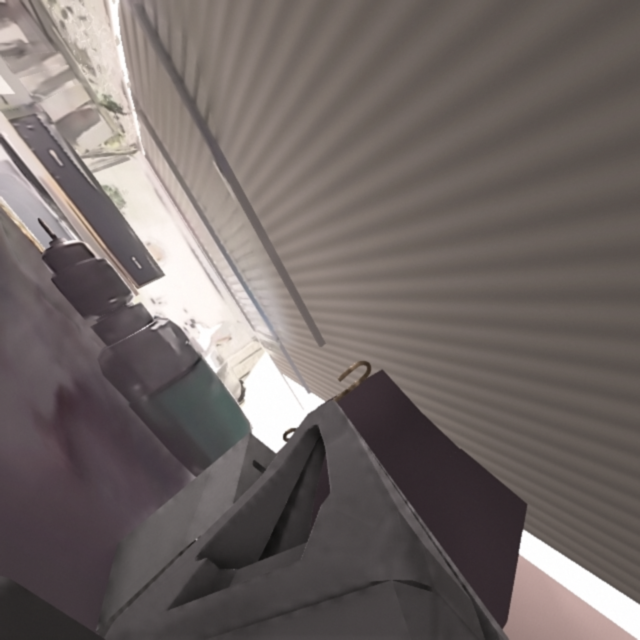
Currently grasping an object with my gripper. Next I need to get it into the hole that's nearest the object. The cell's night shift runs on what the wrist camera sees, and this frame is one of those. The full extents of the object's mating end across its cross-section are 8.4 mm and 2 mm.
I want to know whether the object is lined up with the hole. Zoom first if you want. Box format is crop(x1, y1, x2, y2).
crop(210, 400, 310, 500)
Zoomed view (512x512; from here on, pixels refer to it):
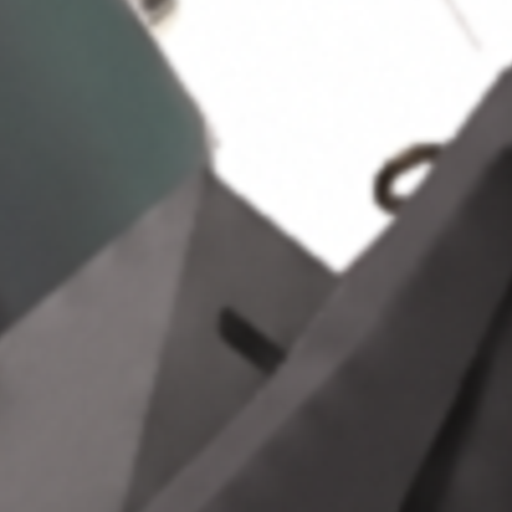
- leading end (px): (379, 210)
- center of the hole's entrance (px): (261, 350)

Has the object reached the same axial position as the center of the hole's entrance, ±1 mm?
no
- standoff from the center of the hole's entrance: 13.8 mm
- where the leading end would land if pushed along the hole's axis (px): (263, 305)

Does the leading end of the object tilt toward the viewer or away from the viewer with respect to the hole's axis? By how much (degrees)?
7.6° toward

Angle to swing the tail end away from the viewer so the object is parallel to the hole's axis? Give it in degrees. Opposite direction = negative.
-7.6

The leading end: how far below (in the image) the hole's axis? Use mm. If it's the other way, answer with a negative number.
-2.8

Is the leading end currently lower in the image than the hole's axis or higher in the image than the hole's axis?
higher

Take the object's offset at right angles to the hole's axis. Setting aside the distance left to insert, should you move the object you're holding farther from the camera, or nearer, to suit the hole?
Nearer

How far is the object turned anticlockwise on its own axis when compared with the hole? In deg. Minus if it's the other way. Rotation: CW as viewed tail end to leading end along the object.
23.2

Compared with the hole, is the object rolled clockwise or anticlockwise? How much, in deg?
23.2° anticlockwise
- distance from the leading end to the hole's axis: 4.5 mm
